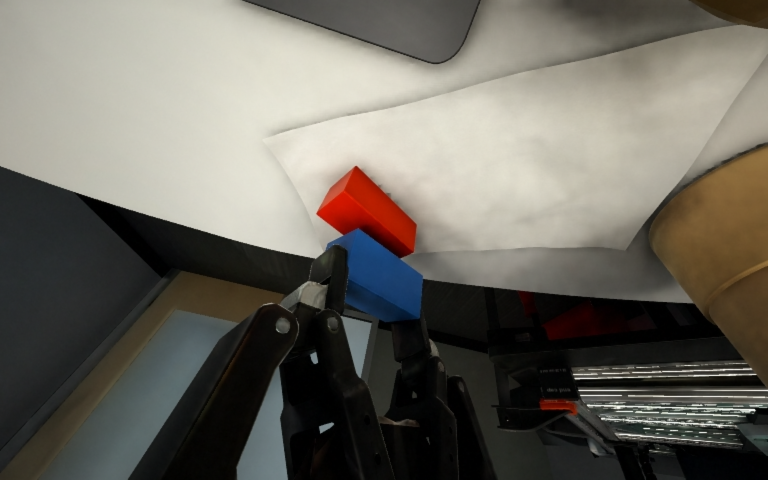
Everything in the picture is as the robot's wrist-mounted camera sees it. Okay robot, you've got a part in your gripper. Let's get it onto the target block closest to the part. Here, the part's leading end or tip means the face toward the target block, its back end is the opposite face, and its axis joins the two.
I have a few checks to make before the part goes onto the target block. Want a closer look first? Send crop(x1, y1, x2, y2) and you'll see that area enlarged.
crop(260, 150, 490, 380)
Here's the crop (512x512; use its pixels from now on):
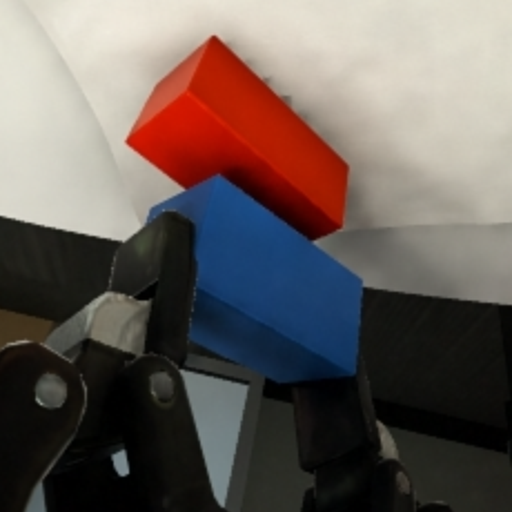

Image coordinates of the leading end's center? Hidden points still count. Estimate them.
[262, 244]

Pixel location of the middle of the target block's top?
[237, 188]

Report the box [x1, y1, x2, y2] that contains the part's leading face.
[149, 171, 364, 296]

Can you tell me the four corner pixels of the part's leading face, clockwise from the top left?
[149, 206], [218, 171], [364, 279], [293, 296]

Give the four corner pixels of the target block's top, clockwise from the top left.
[121, 143], [186, 89], [345, 229], [274, 260]

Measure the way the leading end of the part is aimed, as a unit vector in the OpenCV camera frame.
[0.16, -0.81, 0.57]

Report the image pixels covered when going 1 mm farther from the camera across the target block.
2.4

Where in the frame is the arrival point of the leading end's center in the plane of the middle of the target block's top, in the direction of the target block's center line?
[267, 222]

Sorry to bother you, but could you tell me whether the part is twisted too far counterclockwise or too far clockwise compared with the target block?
Clockwise

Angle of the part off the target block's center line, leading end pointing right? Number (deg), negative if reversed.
-2

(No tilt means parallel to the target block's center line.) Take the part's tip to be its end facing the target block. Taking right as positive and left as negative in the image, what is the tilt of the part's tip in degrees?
-2°

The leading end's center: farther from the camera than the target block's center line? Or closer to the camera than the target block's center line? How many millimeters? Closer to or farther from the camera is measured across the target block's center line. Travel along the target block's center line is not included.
11.2 mm farther

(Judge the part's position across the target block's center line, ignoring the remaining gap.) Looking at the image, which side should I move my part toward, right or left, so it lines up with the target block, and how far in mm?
Left, 10.7 mm

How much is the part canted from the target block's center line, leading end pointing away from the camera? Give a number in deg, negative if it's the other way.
-7

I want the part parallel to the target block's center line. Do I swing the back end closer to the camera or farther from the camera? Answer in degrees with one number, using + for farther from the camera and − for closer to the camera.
-7
